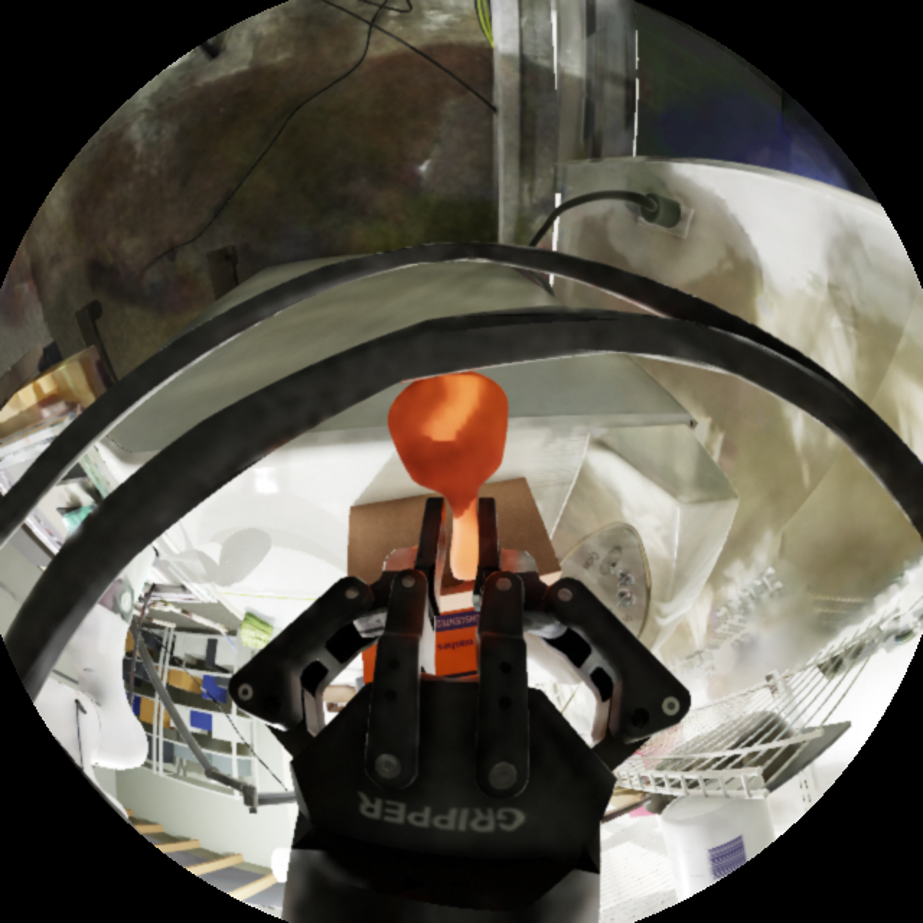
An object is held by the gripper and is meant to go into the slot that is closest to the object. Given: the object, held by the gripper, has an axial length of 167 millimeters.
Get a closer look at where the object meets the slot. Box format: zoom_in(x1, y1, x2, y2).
zoom_in(390, 480, 540, 630)
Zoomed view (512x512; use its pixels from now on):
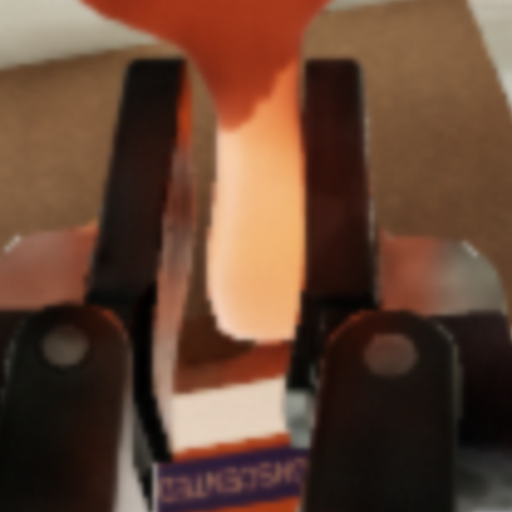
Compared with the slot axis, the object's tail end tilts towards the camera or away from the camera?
Towards
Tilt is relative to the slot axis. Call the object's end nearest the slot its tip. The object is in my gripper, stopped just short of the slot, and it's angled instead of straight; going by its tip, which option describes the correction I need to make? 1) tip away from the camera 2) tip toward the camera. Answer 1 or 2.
2
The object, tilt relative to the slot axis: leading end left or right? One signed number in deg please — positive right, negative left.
2
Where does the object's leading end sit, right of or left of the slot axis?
Right
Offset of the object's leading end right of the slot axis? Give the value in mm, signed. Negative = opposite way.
16
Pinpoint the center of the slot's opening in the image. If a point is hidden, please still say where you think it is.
(197, 341)
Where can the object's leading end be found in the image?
(278, 324)
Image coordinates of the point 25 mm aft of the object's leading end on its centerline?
(272, 283)
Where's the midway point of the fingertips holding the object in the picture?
(250, 112)
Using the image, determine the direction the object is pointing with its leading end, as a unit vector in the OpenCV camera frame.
[0.07, 0.59, 0.80]
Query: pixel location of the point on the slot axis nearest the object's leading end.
(196, 335)
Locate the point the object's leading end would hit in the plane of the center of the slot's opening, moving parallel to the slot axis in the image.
(279, 330)
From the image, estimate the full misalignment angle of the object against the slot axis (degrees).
9
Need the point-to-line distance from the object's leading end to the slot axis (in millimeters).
16
